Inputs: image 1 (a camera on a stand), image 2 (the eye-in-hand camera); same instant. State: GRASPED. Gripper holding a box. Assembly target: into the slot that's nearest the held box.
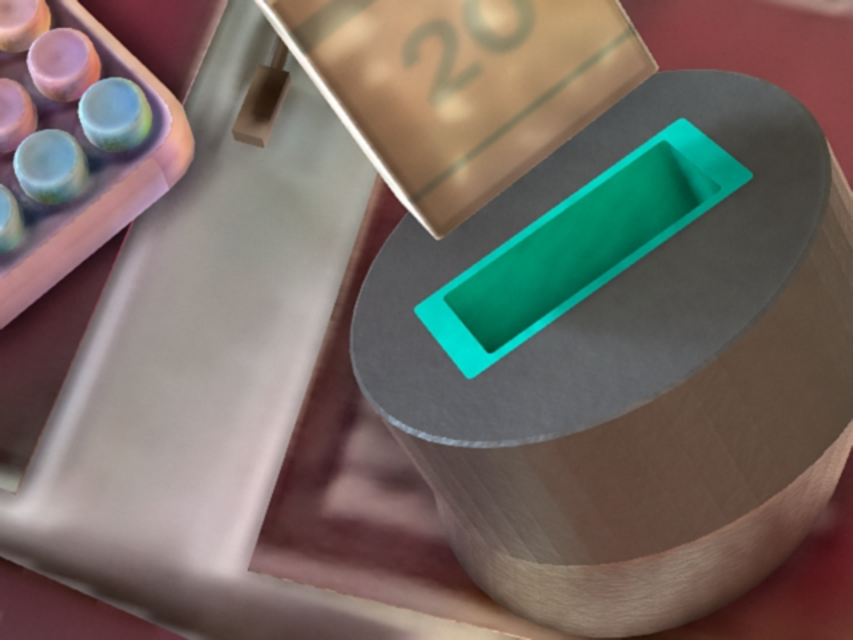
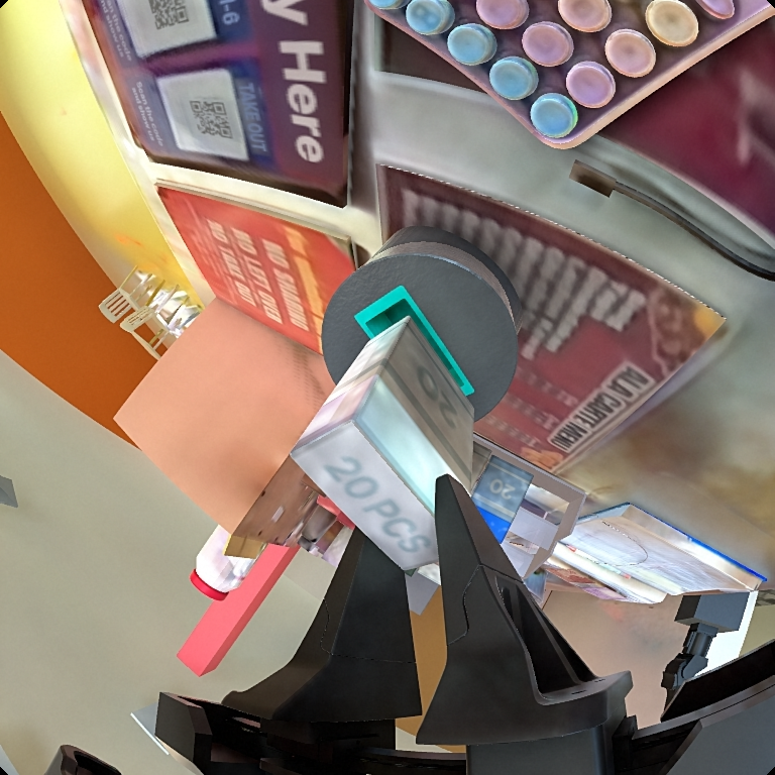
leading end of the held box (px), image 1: x=526, y=135
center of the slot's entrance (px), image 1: x=579, y=244
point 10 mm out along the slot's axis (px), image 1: x=558, y=209
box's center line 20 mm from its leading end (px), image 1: x=476, y=60
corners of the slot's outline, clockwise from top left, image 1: x=441, y=297, x=664, y=138, x=723, y=188, x=489, y=355
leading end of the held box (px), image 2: x=422, y=375
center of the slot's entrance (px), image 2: x=415, y=354
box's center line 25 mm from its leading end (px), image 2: x=414, y=402
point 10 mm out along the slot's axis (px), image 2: x=412, y=362
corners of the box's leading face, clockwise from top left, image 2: x=367, y=341, x=409, y=314, x=474, y=408, x=433, y=429
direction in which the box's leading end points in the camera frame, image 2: [0.21, -0.46, 0.86]
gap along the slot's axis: 2.44 cm
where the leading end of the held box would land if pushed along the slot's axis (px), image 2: x=429, y=353
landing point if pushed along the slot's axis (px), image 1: x=577, y=222
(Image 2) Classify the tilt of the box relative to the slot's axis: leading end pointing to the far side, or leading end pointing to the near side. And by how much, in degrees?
4° to the far side
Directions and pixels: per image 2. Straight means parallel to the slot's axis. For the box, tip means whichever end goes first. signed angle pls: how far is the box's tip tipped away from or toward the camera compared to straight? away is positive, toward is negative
+4°
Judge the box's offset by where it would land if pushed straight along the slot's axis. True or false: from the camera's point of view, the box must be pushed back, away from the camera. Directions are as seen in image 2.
True
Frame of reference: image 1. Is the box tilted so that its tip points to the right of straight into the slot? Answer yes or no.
yes
